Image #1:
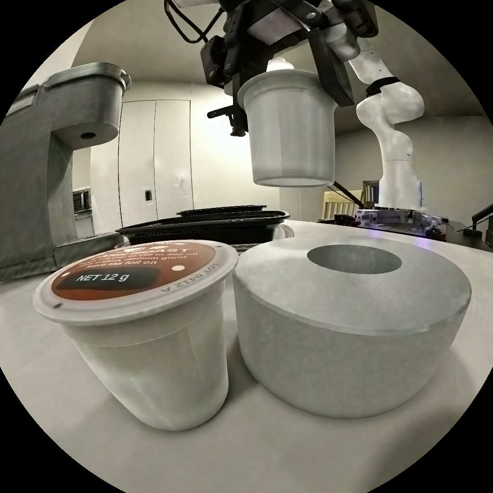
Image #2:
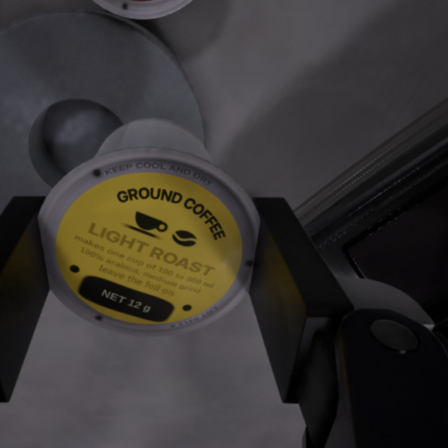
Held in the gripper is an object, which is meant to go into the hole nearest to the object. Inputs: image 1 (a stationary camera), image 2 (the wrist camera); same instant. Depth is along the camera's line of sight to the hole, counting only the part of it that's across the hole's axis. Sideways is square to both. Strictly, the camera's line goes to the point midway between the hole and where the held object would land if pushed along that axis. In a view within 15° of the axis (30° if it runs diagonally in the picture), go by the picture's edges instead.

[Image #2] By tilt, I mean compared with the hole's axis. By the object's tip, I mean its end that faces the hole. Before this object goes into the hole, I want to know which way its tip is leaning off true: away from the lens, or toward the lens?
Toward the lens
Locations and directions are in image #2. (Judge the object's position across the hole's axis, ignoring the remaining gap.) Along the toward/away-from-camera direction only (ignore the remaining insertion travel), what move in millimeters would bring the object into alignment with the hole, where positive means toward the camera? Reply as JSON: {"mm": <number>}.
{"mm": -11.1}
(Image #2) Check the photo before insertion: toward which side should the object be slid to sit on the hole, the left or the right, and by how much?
The left, 26.4 mm
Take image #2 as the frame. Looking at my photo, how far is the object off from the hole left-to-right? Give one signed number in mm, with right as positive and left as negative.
+26.4 mm
